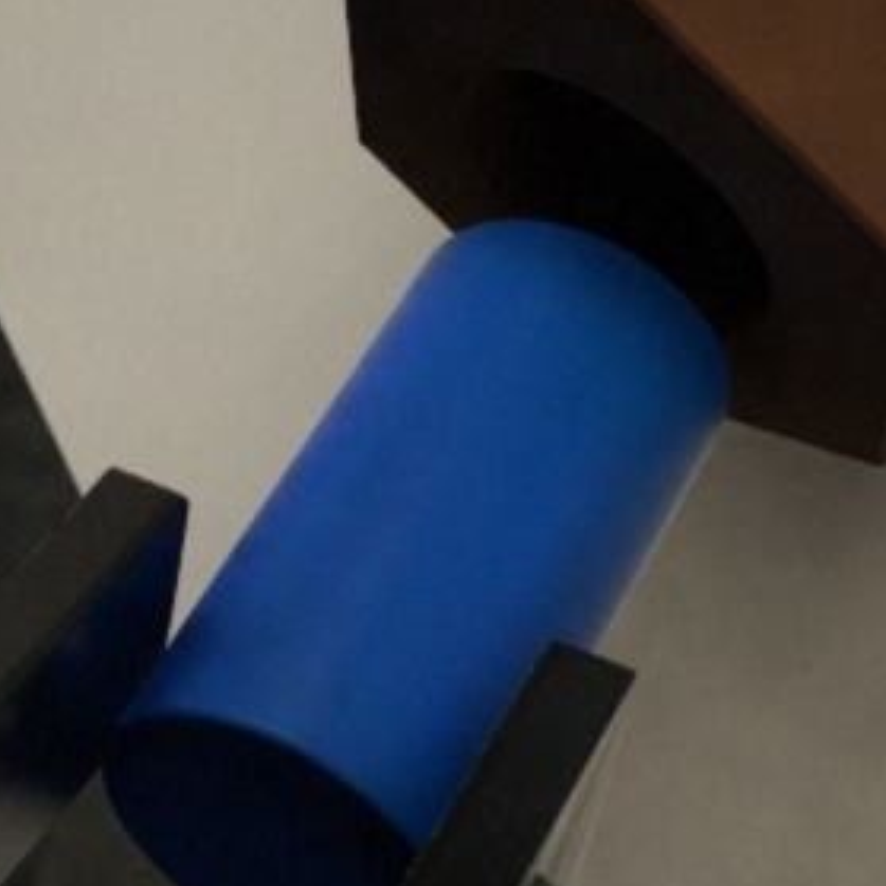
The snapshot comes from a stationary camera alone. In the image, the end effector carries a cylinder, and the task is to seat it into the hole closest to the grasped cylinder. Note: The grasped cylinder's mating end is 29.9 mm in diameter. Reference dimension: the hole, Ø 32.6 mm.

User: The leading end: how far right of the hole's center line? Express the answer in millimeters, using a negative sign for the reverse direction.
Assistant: +5.3
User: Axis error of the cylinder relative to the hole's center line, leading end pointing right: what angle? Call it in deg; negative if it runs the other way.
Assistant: -7
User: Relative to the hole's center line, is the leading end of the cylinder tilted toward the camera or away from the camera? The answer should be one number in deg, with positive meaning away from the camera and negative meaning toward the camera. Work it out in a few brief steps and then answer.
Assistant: If it were straight, the cylinder would be seen about 68° from end-on
It's seen about 49° from end-on
Its rear end leans 68 - 49 = 19° toward the camera, so its leading end points away from the camera
Final answer: +19
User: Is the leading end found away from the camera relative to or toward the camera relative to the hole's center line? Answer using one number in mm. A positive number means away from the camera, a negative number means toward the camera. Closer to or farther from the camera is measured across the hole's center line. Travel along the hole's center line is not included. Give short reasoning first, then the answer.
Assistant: Leading end at [570, 346], hole at [610, 205]
Gap along the axis ≈ 8.9 mm
Pushed straight in, it lands at [630, 276]
Its miss has a component of 42.1 px away from the camera
Scale that way ≈ 4.76 px/mm
Offset = 42.1 / 4.76 = 8.8 mm
Final answer: +8.8
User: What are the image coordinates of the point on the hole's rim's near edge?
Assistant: [664, 139]
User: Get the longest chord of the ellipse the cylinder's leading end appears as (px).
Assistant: 339
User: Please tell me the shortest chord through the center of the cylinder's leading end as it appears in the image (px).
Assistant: 218
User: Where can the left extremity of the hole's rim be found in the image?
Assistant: [464, 87]
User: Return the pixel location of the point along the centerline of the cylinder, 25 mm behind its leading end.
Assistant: [454, 541]
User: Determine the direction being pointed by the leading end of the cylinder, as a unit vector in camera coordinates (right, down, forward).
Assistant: [0.51, -0.66, 0.56]
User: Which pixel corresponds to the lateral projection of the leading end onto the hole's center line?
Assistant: [548, 277]
